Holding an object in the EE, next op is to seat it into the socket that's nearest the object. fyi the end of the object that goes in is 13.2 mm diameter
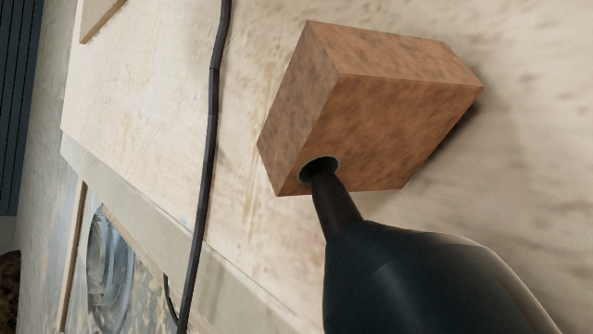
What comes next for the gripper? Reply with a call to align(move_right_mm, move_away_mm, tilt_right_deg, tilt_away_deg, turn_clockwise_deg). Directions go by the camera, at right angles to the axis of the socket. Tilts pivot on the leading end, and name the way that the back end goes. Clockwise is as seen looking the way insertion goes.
align(0.1, -6.4, 1, 6, 0)
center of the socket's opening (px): (318,170)
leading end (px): (322,180)
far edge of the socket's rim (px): (323,180)
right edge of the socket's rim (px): (338,161)
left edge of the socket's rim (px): (299,179)
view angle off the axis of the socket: 57°
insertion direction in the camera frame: [-0.33, -0.76, 0.57]
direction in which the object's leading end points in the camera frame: [-0.28, -0.71, 0.64]
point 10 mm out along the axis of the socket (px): (329,192)
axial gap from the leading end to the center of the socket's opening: 0.5 mm
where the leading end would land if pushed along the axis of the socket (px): (322,179)
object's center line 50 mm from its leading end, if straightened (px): (383,309)
